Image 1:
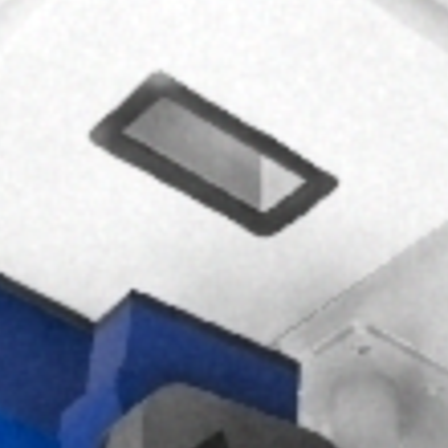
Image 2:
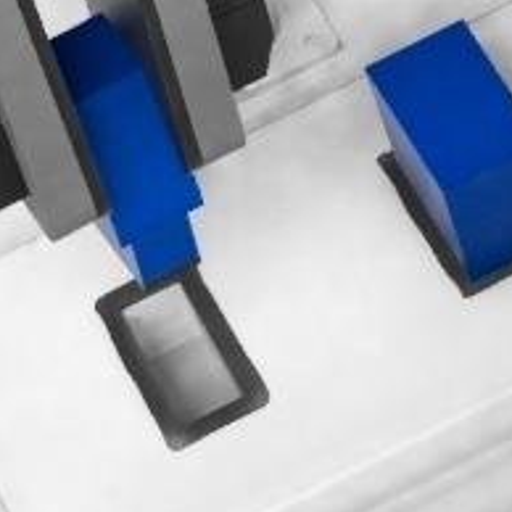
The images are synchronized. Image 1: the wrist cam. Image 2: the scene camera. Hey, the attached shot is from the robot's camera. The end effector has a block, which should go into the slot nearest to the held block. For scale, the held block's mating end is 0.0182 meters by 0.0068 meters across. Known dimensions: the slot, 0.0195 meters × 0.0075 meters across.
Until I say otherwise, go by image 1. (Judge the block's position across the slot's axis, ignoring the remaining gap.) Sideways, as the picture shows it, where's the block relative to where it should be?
Too far left
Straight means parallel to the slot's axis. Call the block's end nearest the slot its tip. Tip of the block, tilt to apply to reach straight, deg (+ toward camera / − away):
-3°
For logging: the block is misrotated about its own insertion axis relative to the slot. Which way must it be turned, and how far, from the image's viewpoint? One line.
clockwise 6 degrees
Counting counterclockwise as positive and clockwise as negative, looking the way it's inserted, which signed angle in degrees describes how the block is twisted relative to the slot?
6°
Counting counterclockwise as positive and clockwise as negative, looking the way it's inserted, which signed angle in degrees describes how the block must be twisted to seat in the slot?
-6°
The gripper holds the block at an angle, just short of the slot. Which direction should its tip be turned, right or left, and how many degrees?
Left, 3 degrees
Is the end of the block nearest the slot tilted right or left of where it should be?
right
